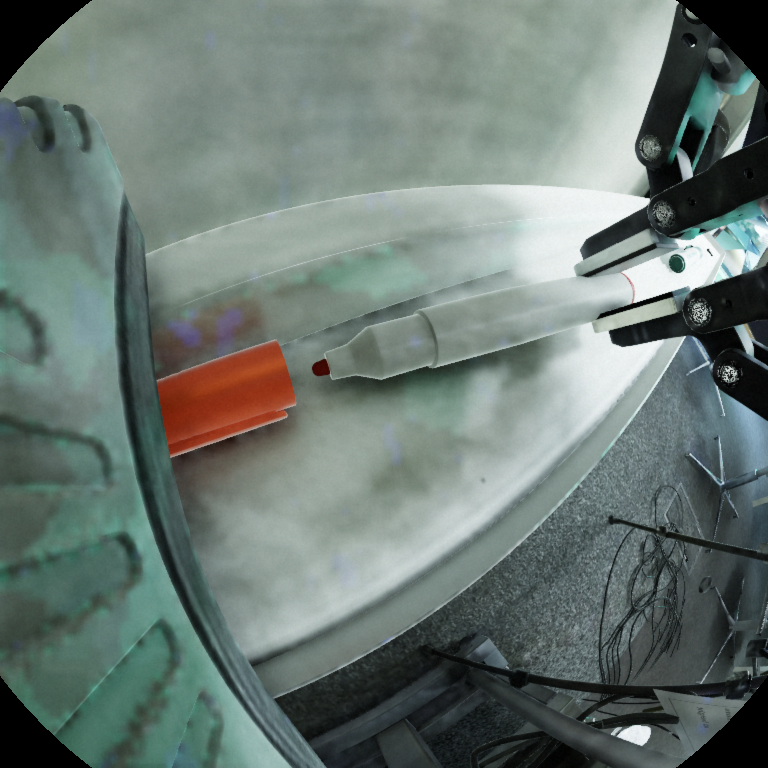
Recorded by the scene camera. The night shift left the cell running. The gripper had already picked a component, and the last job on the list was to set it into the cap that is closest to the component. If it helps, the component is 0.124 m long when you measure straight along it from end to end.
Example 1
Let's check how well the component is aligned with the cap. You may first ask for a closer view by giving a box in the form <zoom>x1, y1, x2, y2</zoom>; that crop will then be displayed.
<zoom>250, 300, 450, 500</zoom>
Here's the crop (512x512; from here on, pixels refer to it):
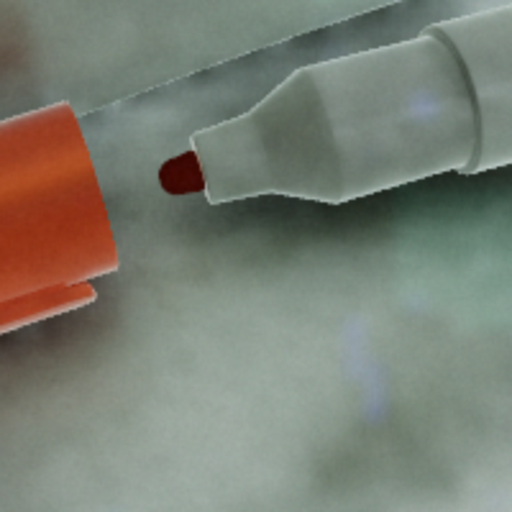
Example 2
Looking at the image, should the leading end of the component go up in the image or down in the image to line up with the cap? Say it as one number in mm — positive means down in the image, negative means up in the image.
-2
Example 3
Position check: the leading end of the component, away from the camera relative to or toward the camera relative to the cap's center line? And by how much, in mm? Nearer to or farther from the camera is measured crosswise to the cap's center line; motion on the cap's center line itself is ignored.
Unclear from this view: probably between 7 mm toward and 5 mm away. A closer look or another angle would help.
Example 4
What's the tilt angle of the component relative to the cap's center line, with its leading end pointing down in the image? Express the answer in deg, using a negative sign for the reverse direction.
-1.1
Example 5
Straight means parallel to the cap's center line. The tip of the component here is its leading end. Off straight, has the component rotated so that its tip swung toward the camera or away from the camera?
Away from the camera
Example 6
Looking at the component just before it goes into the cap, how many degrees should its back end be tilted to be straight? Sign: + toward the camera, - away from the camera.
-7.8°
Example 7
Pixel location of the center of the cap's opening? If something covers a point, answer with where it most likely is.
[90, 185]
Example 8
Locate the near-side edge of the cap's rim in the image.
[97, 182]
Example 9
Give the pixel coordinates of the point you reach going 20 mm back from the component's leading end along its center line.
[354, 126]
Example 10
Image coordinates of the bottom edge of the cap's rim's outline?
[113, 259]
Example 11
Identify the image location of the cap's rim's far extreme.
[85, 187]
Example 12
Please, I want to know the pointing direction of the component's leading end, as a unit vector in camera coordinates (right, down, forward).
[-0.93, 0.28, -0.22]
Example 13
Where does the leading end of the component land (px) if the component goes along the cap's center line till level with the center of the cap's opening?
[93, 202]
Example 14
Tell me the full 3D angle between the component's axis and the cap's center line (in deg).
7.9
